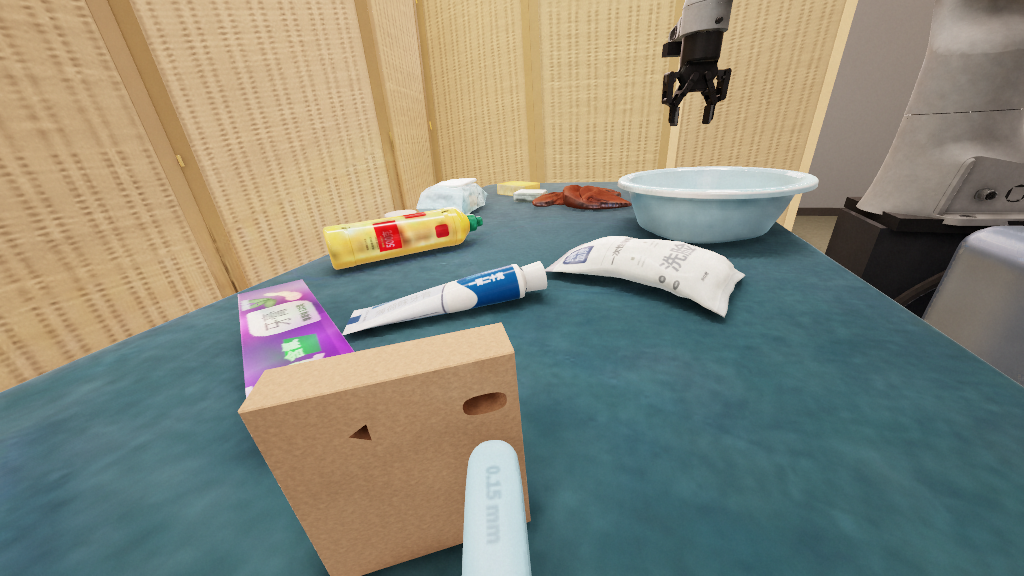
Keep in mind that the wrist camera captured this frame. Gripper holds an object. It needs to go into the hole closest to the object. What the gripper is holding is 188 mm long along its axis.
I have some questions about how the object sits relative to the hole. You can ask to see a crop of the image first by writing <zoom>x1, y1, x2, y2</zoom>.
<zoom>350, 320, 600, 570</zoom>
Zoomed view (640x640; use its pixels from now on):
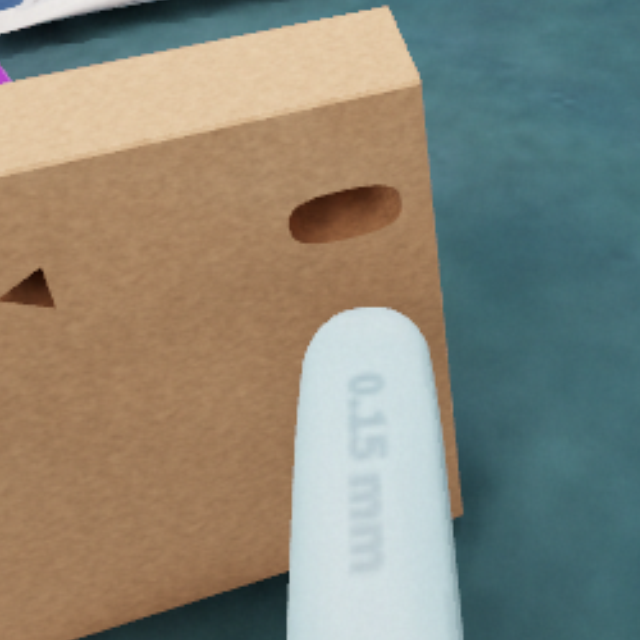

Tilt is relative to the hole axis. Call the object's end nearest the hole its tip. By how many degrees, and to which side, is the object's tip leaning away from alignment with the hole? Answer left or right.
11 degrees, right

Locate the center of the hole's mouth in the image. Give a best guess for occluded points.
x=346, y=214

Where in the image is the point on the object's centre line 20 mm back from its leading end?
x=367, y=474

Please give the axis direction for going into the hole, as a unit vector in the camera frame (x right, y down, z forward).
[-0.24, -0.39, 0.89]

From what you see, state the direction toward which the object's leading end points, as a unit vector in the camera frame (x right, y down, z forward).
[-0.05, -0.42, 0.91]

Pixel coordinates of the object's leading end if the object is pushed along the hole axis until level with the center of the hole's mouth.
x=343, y=218

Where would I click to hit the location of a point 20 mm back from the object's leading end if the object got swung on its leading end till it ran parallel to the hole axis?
x=405, y=466
